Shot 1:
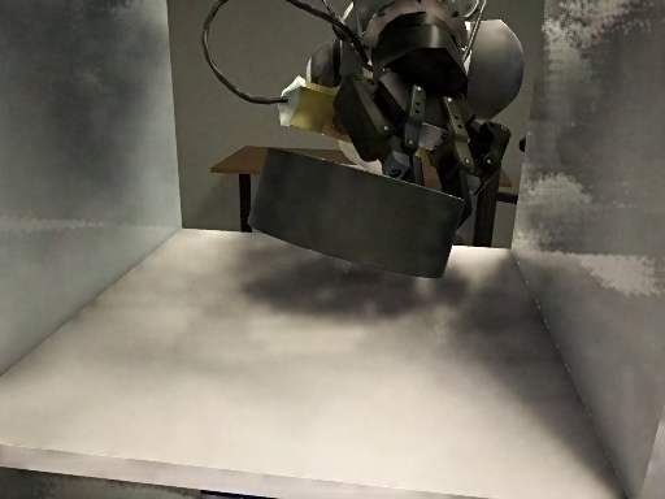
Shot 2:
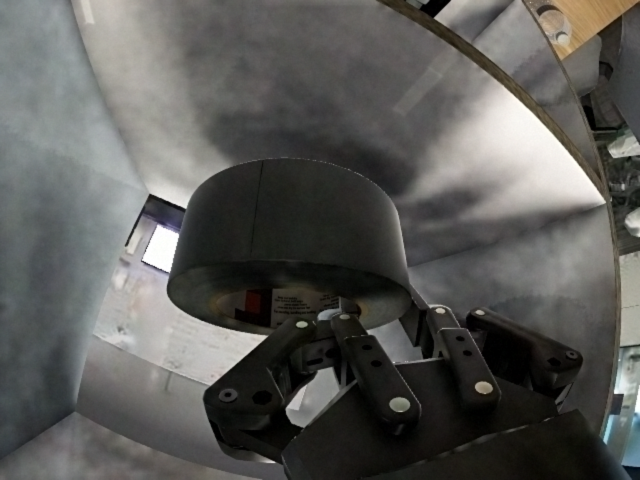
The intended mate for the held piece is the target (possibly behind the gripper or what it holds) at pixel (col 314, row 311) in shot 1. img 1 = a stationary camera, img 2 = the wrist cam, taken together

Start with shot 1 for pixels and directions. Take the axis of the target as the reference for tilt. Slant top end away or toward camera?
toward
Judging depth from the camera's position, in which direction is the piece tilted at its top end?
Away from the camera's position
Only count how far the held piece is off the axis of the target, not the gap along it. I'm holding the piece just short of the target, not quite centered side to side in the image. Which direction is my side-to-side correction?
Leftward.
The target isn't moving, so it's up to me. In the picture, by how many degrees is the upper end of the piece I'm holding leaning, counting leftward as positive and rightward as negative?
-14°
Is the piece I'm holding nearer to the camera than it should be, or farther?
It's farther than it should be.
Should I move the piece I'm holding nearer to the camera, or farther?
I should move it nearer.
